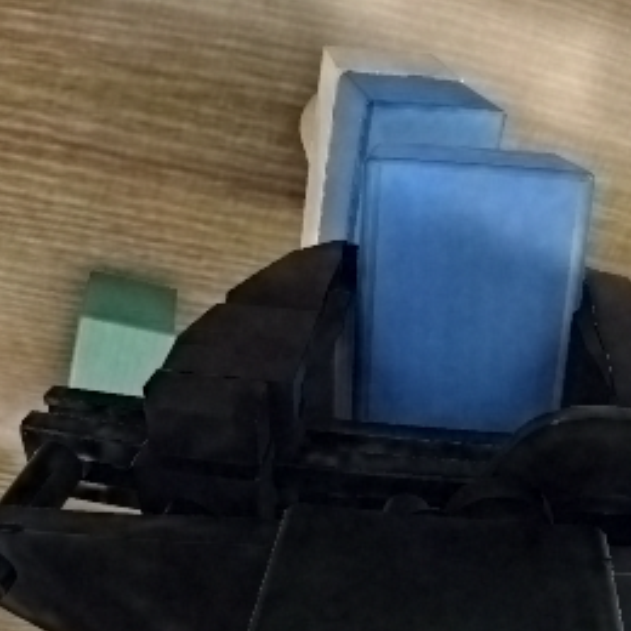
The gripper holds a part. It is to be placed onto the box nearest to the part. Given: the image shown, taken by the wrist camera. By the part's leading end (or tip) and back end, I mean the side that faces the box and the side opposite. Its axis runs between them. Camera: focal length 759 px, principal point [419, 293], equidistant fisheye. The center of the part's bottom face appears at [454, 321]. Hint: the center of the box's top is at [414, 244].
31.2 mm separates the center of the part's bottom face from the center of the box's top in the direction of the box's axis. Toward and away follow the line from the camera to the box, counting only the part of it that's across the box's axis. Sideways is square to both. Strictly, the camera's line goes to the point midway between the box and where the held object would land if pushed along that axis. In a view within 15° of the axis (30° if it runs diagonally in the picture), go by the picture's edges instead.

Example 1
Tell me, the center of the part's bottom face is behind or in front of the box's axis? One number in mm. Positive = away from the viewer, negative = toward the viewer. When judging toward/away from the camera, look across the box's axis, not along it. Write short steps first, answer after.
Leading end at [454, 321], box at [414, 244]
Gap along the axis ≈ 31.2 mm
Pushed straight on, it lands at [414, 246]
Its miss has a component of 0.9 px away from the viewer
Scale that way ≈ 4.29 px/mm
Offset = 0.9 / 4.29 = 0.2 mm
Final answer: 0.2

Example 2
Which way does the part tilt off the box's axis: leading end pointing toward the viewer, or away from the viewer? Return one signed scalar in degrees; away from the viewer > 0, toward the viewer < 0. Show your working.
Leading end at [454, 321]
20 mm back along its center line: [454, 364]
If it were straight, that would be at [490, 387]
The difference has a component of 32.6 px toward the viewer
At about 5.28 px/mm, that's 32.6 / 5.28 = 6.2 mm
Its back end leans asin(6.2 / 20) = 18° that way, so its leading end points away from the viewer
Final answer: 18

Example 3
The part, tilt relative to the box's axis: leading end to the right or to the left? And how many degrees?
right, 8°

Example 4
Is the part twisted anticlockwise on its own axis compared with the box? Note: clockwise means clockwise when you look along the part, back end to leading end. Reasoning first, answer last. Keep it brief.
Across its leading end, its midline runs from [368, 314] to [540, 327]
Matched to the box, that would run from [369, 307] to [539, 334]
So it's rolled about 5° anticlockwise
Final answer: yes
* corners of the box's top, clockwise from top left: [365, 94], [510, 112], [454, 368], [327, 366]
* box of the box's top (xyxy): [327, 94, 510, 368]
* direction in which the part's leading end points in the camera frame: [0.04, -0.28, 0.96]
